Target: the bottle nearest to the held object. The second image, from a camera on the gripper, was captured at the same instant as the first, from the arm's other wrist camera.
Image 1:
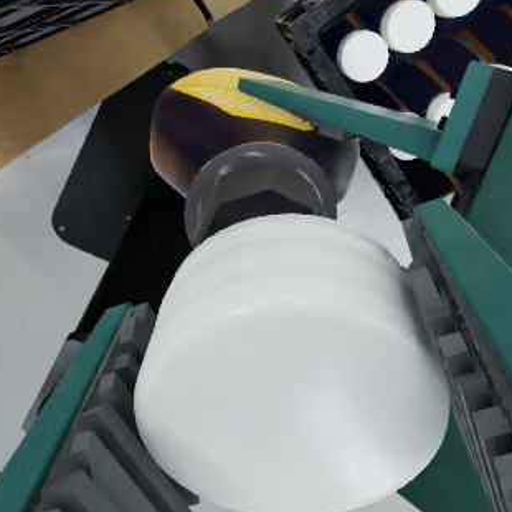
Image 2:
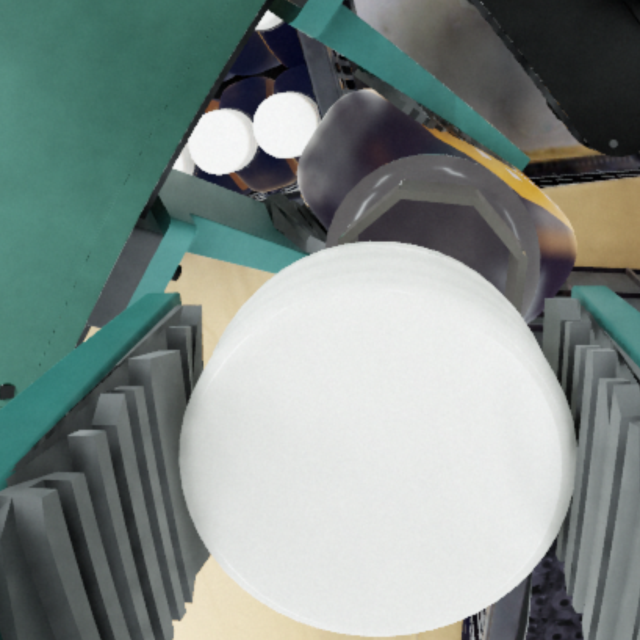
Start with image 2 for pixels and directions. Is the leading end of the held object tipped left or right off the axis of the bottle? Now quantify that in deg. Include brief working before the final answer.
Leading end at [377, 404]
10 mm back along its center line: [377, 443]
If it were straight, that would be at [366, 444]
The difference has a component of 10.5 px right
At about 10.09 px/mm, that's 10.5 / 10.09 = 1.0 mm
Its rear end leans asin(1.0 / 10) = 6° that way, so its leading end points left
Answer: 6° left

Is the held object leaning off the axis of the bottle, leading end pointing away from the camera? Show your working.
If it were straight, the held object would be seen about 24° from end-on
It's seen about 23° from end-on
Its rear end leans 24 - 23 = 1° towards the camera, so its leading end points away from the camera
Answer: yes

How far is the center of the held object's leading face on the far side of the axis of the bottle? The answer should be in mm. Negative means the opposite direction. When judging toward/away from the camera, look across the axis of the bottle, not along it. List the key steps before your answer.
Image 2: leading end at [377, 404], bottle at [430, 287]
Image 1: leading end at [290, 323], bottle at [263, 250]
Let g be the gap along the axis, d the offset away from image 2's camera, and s the offset to the right in image 2
s ≈ -3.4 mm
In image 2 it looks 13.8 mm out along the axis: 0.25 g + 0.97 d + 0.06 s = 13.8
In image 1 it looks 11.1 mm out along the axis: 0.47 g - 0.88 d + 0.07 s = 11.1
Solving: g = 34.5 mm, d = 5.5 mm
Answer: 5.5
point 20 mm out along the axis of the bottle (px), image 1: [268, 301]
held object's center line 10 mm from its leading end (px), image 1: [290, 372]
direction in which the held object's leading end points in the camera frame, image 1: [0.02, -0.48, 0.88]
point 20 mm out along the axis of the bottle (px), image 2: [423, 325]
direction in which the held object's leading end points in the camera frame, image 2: [-0.04, -0.32, 0.95]
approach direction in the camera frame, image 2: [0.07, -0.34, 0.94]
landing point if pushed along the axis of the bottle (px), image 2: [401, 315]
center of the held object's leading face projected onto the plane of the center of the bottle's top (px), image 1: [274, 225]

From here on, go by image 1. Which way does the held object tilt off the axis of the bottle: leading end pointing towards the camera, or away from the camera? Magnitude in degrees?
2° towards

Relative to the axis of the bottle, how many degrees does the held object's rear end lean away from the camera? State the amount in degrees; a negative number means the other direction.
2

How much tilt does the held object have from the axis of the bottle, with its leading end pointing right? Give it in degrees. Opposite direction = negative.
6

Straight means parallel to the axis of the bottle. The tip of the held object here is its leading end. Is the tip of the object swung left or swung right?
It's swung right.
